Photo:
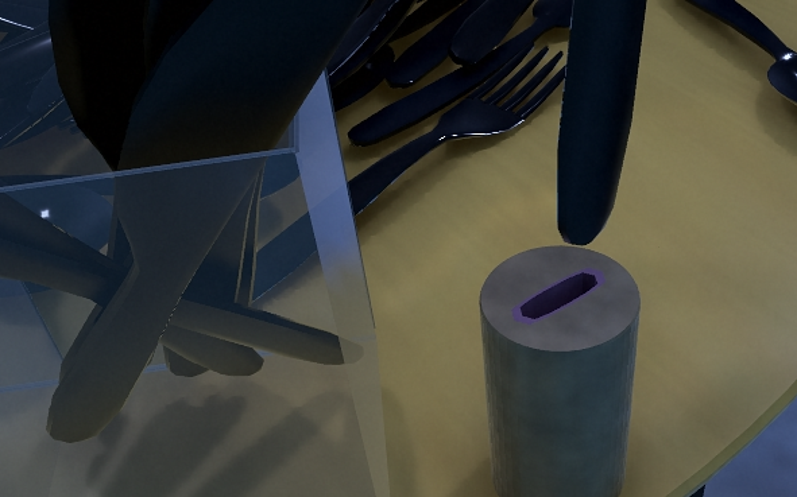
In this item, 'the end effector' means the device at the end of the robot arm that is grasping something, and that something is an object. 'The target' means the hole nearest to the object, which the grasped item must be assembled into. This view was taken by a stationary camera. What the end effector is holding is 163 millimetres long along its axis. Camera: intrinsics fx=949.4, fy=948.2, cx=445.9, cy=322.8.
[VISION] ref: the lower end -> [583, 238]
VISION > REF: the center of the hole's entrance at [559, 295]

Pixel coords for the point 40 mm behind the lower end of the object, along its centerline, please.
[604, 6]

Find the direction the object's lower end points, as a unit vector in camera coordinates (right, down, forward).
[0.04, 0.68, 0.73]

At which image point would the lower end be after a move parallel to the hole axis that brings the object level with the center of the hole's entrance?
[581, 311]

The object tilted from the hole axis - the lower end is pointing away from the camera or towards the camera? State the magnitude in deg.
Away, 3°

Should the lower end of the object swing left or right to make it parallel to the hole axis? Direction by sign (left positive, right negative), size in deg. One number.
-2

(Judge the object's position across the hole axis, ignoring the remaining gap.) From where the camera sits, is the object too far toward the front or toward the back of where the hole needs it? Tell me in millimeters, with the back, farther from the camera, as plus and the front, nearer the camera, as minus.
-3.9 mm
